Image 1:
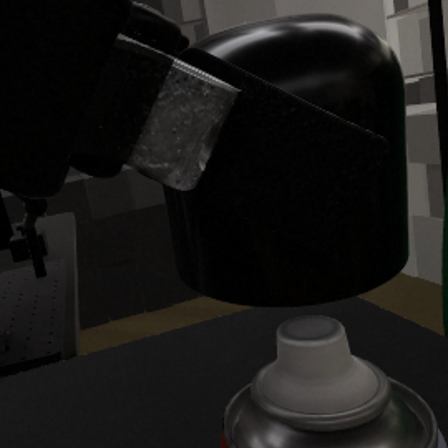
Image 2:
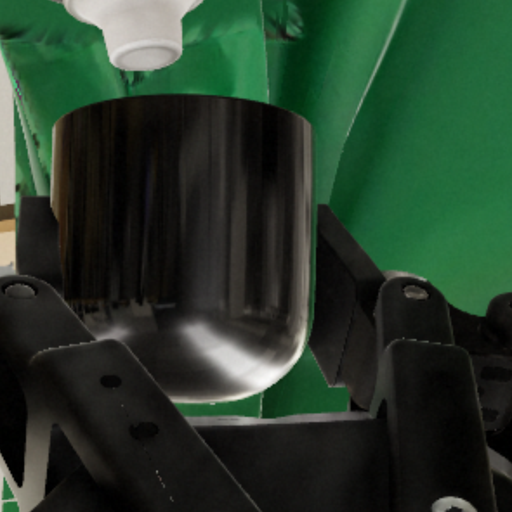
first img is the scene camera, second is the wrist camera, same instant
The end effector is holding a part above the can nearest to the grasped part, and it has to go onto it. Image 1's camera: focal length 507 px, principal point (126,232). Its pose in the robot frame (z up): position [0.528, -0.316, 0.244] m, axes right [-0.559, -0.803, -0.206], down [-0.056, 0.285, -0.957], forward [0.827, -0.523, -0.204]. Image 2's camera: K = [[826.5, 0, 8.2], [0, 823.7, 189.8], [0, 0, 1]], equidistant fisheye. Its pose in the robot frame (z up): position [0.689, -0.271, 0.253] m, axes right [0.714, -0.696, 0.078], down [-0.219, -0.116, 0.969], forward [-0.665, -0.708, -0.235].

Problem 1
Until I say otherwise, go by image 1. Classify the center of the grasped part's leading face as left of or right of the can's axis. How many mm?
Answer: Left, 3.1 mm

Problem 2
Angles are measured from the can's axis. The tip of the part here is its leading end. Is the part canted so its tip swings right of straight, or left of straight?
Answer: Left

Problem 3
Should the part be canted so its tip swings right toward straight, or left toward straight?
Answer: Right

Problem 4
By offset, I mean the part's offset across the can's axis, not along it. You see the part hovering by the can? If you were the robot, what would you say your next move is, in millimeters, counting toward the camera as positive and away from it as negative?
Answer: +4.8 mm

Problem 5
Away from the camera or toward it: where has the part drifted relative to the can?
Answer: Away from it

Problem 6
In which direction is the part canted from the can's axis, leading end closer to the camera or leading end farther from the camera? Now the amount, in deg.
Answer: Farther, 8°
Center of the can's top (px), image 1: (309,327)
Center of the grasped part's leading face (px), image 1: (284,251)
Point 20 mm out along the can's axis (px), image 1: (297,248)
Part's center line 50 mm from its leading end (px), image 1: (263,35)
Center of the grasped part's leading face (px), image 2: (184,135)
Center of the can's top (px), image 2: (146,58)
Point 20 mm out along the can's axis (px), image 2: (159,149)
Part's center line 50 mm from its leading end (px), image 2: (176,386)
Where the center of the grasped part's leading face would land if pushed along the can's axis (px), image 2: (172,52)
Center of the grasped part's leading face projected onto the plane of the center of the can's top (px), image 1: (294,320)
